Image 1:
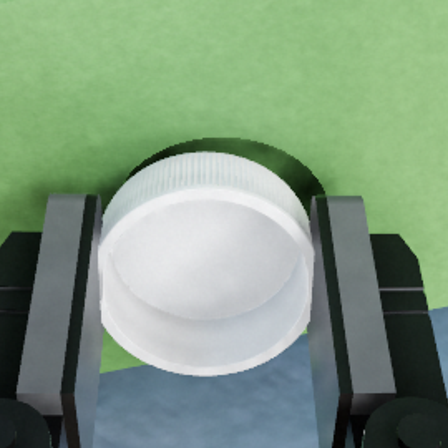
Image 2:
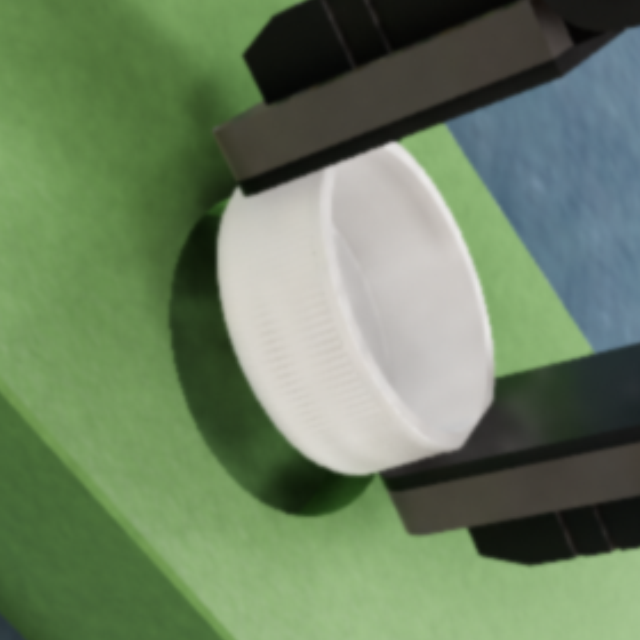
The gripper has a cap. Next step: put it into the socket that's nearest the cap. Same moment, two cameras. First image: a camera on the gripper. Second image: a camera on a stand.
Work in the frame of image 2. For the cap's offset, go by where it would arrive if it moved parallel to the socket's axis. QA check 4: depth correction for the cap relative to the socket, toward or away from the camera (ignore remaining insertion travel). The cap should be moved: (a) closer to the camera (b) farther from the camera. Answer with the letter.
b
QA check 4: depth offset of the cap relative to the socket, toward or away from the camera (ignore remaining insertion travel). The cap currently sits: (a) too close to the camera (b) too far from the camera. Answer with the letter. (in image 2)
a
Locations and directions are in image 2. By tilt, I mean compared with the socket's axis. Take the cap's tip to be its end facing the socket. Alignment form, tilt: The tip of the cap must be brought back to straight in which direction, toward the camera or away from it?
The tip must be brought back 10.8° away from the camera.
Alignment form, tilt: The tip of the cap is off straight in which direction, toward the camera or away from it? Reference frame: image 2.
The tip is off straight by 10.8° toward the camera.
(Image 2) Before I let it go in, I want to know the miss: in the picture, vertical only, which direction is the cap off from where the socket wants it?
Up
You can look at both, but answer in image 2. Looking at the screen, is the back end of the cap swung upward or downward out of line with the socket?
upward
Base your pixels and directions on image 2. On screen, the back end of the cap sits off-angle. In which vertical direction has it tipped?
Up
